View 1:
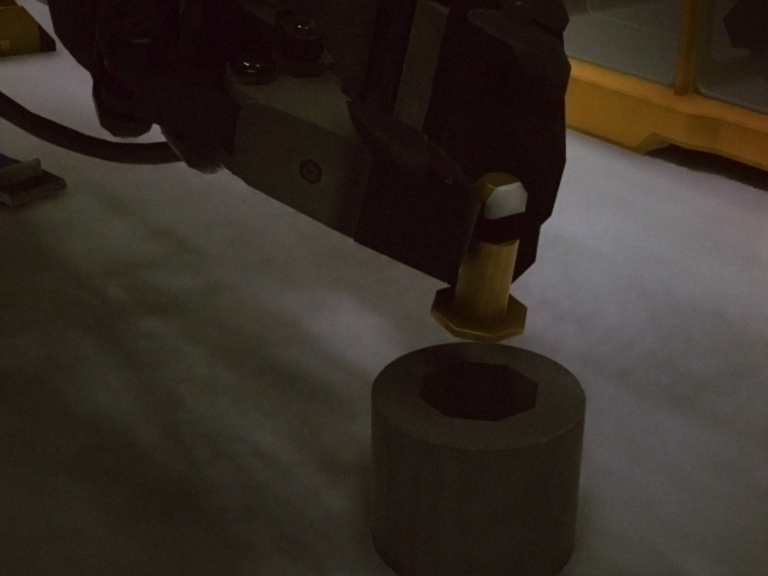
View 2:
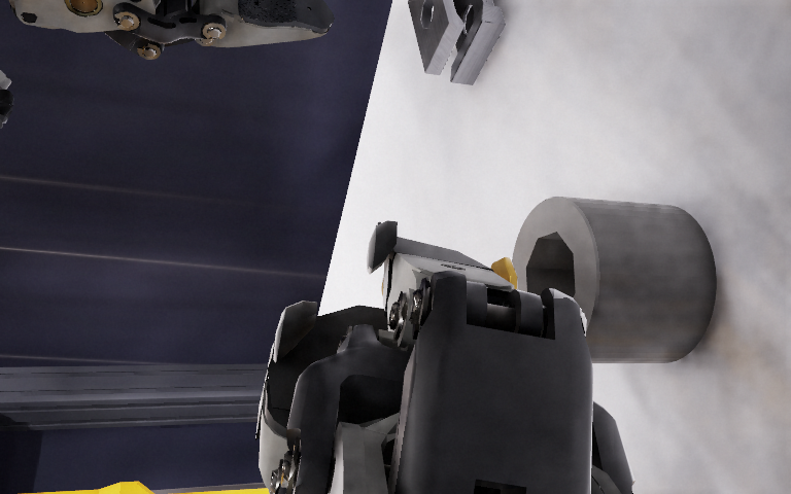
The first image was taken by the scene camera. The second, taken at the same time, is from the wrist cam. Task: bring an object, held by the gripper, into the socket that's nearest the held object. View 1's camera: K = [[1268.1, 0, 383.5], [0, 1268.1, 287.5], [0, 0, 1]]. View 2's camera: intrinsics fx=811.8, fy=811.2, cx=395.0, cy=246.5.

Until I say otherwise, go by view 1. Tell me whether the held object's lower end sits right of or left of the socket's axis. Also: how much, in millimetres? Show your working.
Leading end at x=478, y=317, socket at x=478, y=390
Gap along the axis ≈ 13.3 mm
Pushed straight in, it lands at x=475, y=377
Its miss has a component of 3.1 px left
Scale that way ≈ 5.15 px/mm
Offset = 3.1 / 5.15 = 0.6 mm
So: left, 0.6 mm
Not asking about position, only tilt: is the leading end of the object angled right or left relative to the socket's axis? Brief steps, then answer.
Leading end at x=478, y=317
20 mm back along its center line: x=493, y=226
If it were straight, that would be at x=482, y=220
The difference has a component of 12.0 px right
At about 5.43 px/mm, that's 12.0 / 5.43 = 2.2 mm
Its rear end leans asin(2.2 / 20) = 6° that way, so its leading end points left
So: left
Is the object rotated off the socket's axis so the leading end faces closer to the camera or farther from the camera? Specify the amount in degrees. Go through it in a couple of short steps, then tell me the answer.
If it were straight, the object would be seen about 64° from end-on
It's seen about 58° from end-on
Its rear end leans 64 - 58 = 6° closer to the camera, so its leading end points farther from the camera
So: farther, 6°
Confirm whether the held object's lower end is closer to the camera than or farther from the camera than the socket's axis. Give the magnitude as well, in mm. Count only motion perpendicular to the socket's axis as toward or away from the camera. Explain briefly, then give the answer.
View 1: leading end at x=478, y=317, socket at x=478, y=390
View 2: leading end at x=504, y=297, socket at x=549, y=279
Let g be the gap along the axis, d the offset away from view 1's camera, and s the offset to the right in view 1
s ≈ -0.6 mm
In view 1 it looks 14.0 mm out along the axis: 0.87 g + 0.49 d = 14.0
In view 2 it looks 4.6 mm across the axis (down is positive): 0.97 d + 0.24 s = 4.6
Solving: g = 13.3 mm, d = 4.9 mm
So: farther, 4.9 mm
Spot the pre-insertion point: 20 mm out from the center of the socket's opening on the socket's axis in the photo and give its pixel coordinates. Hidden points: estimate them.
x=482, y=296
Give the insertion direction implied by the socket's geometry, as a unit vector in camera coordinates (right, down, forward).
[0.00, 0.91, 0.42]
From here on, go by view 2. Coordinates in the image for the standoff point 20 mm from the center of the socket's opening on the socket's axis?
x=476, y=276
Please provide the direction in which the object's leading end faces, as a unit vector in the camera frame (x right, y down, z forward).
[0.97, 0.12, 0.21]
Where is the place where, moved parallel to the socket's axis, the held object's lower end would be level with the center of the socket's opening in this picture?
x=552, y=298
